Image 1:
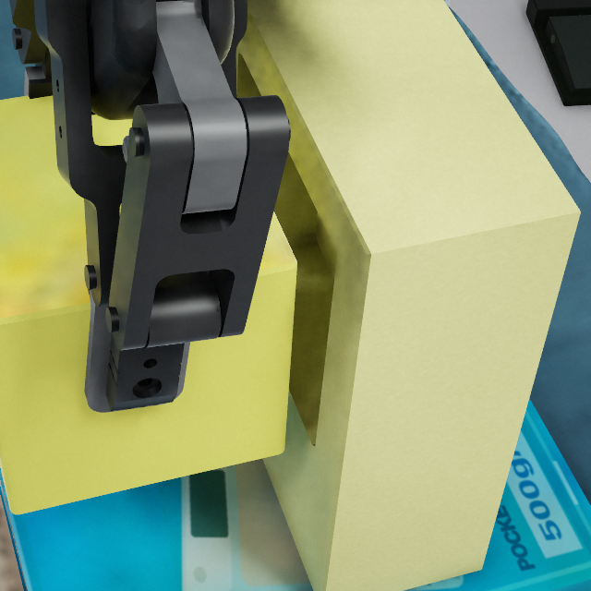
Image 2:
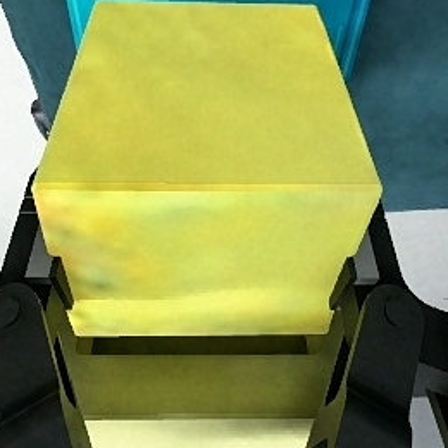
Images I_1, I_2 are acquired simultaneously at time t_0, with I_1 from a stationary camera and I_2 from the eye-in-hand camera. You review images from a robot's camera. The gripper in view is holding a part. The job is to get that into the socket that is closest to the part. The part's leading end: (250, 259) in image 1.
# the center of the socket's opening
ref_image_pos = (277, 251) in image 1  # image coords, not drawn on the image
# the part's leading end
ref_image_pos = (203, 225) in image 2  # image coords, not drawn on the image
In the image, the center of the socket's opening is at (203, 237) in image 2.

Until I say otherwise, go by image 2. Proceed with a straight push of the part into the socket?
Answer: Yes. It's lined up and straight, so slide it straight in.

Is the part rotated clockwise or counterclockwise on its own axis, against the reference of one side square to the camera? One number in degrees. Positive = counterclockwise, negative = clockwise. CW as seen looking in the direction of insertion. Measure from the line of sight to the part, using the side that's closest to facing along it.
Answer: 2
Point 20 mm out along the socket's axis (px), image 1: (200, 267)
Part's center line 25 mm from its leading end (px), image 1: (153, 279)
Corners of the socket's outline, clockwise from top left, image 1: (238, 48), (337, 253), (315, 452), (231, 251)
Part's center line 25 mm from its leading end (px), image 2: (205, 180)
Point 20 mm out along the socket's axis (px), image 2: (204, 205)
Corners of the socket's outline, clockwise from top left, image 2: (115, 153), (293, 156), (325, 354), (73, 355)
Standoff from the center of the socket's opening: 7.1 mm
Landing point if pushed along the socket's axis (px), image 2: (202, 236)
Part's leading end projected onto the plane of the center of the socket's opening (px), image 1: (277, 253)
